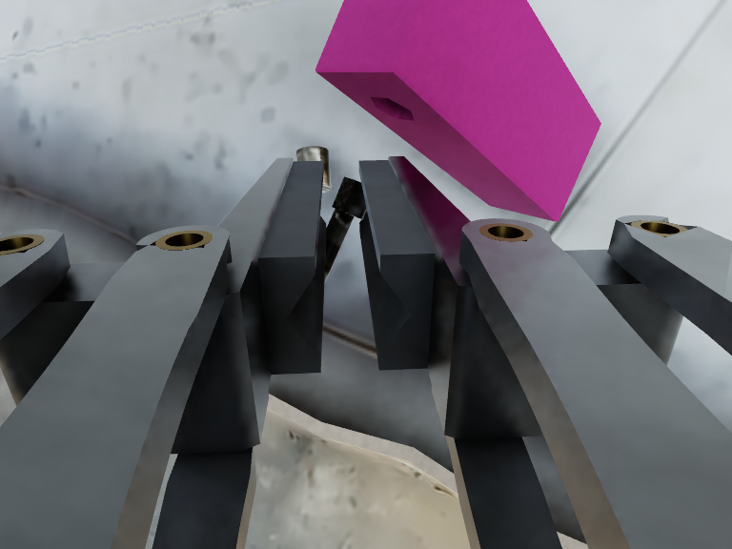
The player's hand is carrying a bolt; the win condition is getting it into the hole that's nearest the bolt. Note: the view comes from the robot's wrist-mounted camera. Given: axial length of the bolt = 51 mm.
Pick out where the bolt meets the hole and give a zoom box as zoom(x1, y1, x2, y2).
zoom(260, 60, 500, 300)
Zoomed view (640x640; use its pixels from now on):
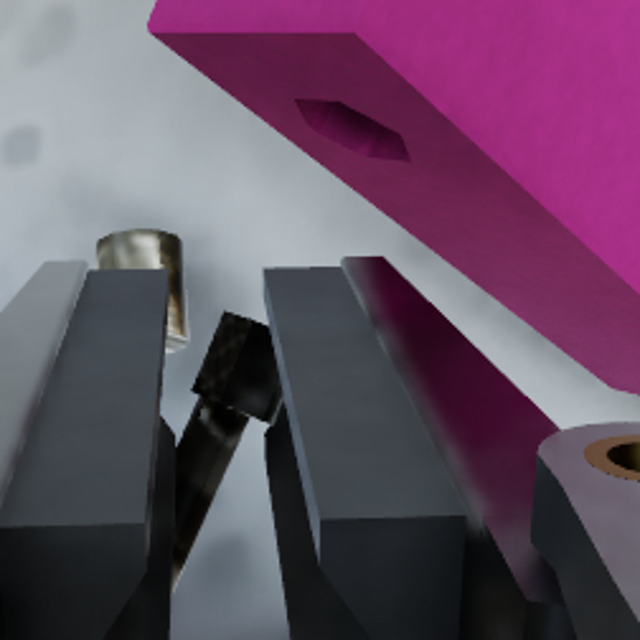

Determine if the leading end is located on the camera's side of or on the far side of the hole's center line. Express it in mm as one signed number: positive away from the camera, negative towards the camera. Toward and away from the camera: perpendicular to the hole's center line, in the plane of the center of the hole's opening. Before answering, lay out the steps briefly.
Leading end at [266, 328], hole at [353, 130]
Gap along the axis ≈ 20.3 mm
Pushed straight in, it lands at [348, 135]
Its miss has a component of 6.3 px away from the camera
Scale that way ≈ 3.21 px/mm
Offset = 6.3 / 3.21 = 2.0 mm
Final answer: 2.0

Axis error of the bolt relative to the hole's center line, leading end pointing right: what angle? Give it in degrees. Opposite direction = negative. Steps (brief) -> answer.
Leading end at [266, 328]
20 mm back along its center line: [186, 515]
If it were straight, that would be at [186, 516]
The difference has a component of 0.9 px left
At about 10.16 px/mm, that's 0.9 / 10.16 = 0.1 mm
Its back end leans asin(0.1 / 20) = 0° that way
Final answer: 0

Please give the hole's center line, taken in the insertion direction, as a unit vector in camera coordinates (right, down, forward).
[0.39, -0.92, -0.03]

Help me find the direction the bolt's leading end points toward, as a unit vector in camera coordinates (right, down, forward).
[0.40, -0.91, -0.08]
